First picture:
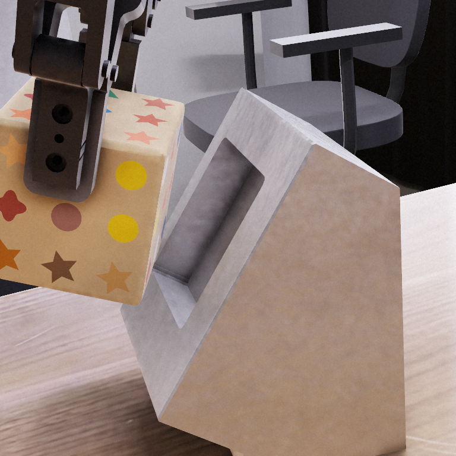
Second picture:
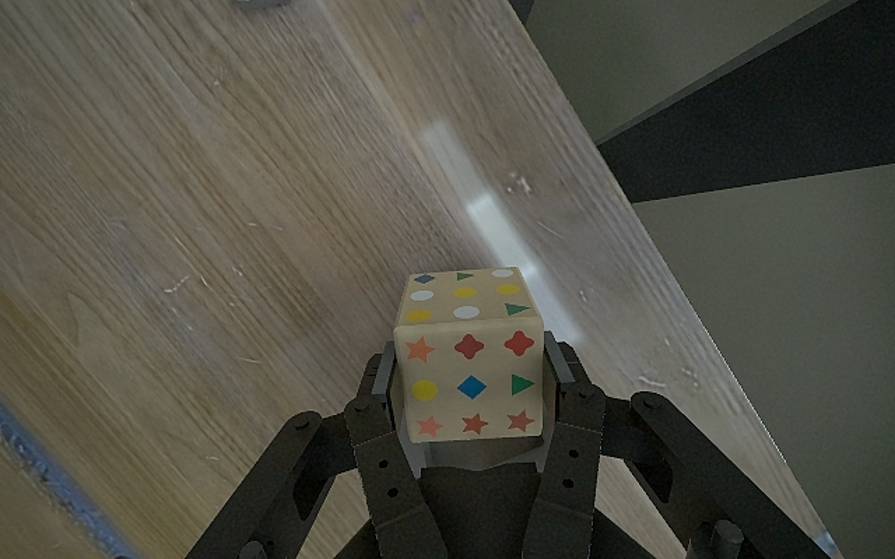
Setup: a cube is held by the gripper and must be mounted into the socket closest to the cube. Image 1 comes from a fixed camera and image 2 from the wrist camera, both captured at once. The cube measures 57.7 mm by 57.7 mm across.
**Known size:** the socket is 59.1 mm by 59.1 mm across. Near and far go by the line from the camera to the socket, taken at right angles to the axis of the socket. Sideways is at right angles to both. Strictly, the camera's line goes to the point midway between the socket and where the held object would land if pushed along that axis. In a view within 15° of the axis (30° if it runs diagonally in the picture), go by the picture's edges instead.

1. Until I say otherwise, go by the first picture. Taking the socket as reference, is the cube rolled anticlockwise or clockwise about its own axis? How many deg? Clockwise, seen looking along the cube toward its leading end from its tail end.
clockwise, 11°
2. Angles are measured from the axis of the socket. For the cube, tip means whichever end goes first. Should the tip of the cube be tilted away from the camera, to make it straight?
Yes
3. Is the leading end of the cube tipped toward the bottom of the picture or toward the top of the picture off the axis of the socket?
up
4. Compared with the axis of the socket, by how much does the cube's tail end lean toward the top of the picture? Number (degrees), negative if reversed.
-14
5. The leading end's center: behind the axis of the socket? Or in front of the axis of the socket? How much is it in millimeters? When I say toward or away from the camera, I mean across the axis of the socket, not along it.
behind, 4.4 mm
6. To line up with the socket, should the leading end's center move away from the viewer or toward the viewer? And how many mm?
toward, 4.4 mm
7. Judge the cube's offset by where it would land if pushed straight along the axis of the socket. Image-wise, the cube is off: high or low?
High
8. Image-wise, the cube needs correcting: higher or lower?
Lower
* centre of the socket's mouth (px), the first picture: [203, 227]
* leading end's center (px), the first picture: [164, 201]
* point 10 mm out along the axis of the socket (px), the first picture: [179, 216]
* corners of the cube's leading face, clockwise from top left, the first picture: [186, 102], [163, 239], [140, 308], [165, 154]
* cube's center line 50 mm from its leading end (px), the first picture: [26, 173]
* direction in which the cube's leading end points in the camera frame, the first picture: [0.98, 0.20, 0.00]
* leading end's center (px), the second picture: [472, 397]
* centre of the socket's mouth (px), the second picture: [470, 412]
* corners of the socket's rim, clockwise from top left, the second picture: [410, 387], [502, 349], [547, 443], [431, 491]
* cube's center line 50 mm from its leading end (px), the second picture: [465, 307]
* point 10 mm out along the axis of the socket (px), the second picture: [465, 403]
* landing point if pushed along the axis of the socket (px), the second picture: [480, 411]
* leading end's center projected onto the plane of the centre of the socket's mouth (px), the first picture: [203, 219]
